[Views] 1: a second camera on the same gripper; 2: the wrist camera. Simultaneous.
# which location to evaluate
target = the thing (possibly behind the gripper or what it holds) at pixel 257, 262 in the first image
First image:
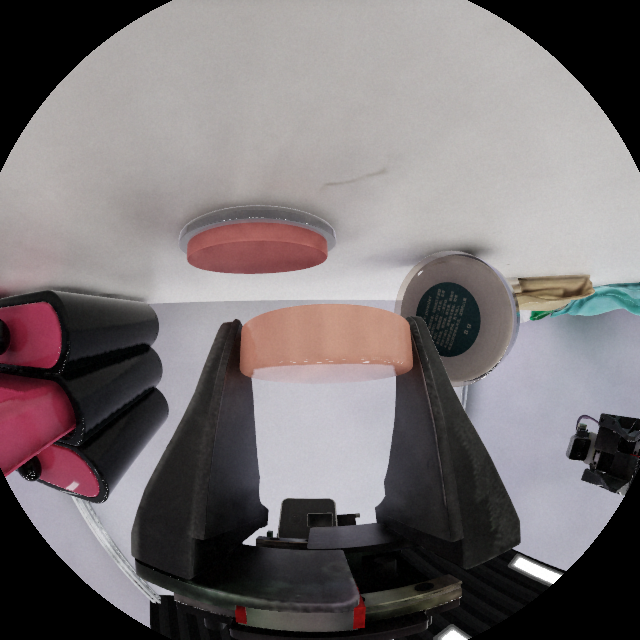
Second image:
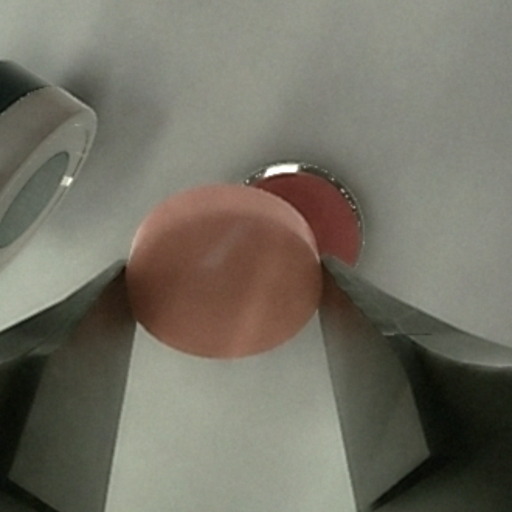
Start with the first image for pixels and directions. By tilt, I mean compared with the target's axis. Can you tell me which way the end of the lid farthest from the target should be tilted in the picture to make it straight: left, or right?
Right
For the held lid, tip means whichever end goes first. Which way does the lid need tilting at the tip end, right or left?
Left
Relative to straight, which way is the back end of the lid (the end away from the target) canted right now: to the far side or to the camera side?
Camera side
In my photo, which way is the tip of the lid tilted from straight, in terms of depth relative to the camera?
Away from the camera
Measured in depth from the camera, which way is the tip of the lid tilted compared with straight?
Away from the camera
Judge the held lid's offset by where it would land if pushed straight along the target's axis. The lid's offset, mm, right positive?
22.7 mm
